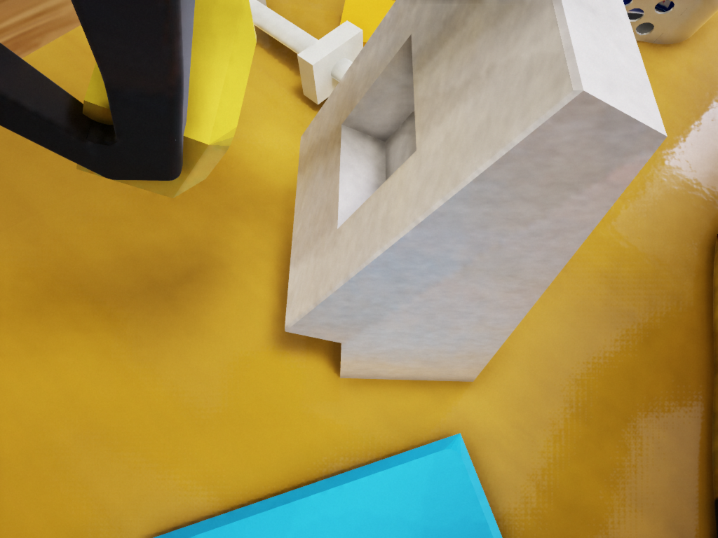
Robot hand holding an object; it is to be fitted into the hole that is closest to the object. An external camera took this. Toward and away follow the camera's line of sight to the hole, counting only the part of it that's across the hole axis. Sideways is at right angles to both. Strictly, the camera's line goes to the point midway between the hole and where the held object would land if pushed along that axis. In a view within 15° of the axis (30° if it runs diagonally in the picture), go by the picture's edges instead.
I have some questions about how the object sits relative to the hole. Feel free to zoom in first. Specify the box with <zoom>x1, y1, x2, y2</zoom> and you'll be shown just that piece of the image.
<zoom>150, 0, 570, 420</zoom>
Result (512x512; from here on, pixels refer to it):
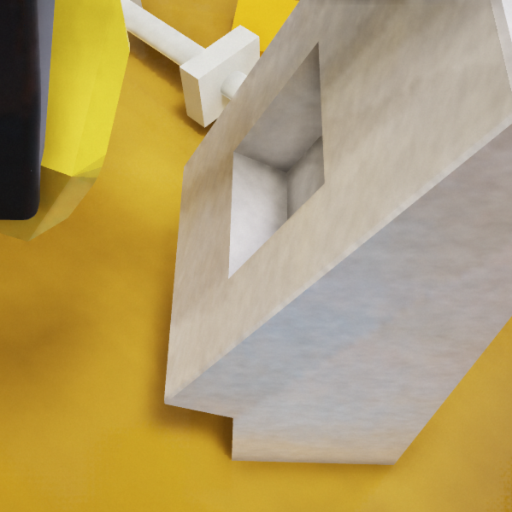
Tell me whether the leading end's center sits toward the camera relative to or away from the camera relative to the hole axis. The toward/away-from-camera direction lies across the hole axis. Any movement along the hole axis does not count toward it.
Toward
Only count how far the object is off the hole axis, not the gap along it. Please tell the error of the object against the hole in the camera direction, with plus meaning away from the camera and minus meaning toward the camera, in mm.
-6.9 mm
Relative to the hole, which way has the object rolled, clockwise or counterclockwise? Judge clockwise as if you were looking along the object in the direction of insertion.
Clockwise
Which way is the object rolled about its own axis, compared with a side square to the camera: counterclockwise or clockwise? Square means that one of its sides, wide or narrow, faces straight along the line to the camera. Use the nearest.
Counterclockwise
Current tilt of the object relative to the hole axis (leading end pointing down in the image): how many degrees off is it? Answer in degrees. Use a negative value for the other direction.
1
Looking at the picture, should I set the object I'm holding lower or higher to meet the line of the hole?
higher
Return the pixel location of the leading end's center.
[95, 135]
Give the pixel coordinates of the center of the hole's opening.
[271, 164]
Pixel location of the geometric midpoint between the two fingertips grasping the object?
[16, 128]
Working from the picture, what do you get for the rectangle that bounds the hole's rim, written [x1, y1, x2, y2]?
[228, 41, 324, 278]
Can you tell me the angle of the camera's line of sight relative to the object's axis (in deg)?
82°
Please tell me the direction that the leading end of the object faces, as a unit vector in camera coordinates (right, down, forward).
[0.86, 0.25, 0.43]
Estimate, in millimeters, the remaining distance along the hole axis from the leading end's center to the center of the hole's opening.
34.9 mm
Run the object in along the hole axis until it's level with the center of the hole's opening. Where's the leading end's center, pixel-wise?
[272, 201]
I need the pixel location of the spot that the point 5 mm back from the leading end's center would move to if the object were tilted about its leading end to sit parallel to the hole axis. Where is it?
[66, 124]
